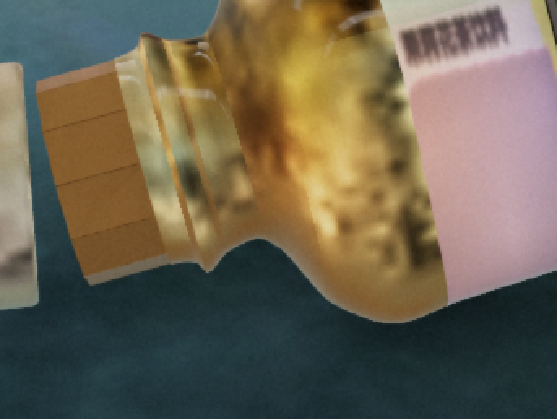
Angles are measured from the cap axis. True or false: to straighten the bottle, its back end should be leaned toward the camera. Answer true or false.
false
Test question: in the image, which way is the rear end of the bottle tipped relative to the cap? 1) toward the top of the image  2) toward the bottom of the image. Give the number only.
1
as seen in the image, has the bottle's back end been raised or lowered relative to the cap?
it's been raised.
